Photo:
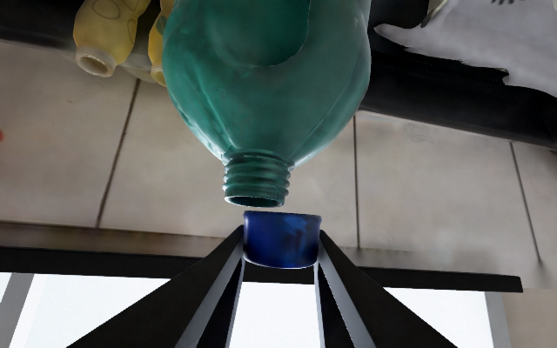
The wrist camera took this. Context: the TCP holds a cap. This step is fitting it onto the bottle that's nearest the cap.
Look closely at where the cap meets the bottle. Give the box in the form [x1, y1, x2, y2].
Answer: [200, 110, 390, 300]
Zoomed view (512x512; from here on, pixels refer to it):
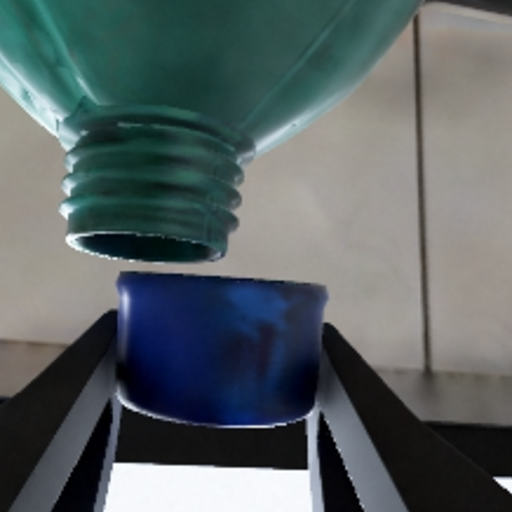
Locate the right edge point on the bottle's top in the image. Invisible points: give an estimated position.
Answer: (227, 256)
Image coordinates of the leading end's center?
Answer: (222, 277)
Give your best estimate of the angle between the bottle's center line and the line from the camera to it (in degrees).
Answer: 80
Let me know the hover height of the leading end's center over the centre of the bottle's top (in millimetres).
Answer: 3.9
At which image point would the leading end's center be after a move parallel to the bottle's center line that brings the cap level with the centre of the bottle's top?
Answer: (224, 254)
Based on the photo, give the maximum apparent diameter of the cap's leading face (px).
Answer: 212
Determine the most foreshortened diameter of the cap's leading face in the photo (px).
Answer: 5
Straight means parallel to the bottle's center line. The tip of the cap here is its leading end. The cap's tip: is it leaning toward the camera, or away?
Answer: toward
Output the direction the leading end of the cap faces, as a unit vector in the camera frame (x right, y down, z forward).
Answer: [0.07, -0.99, 0.14]
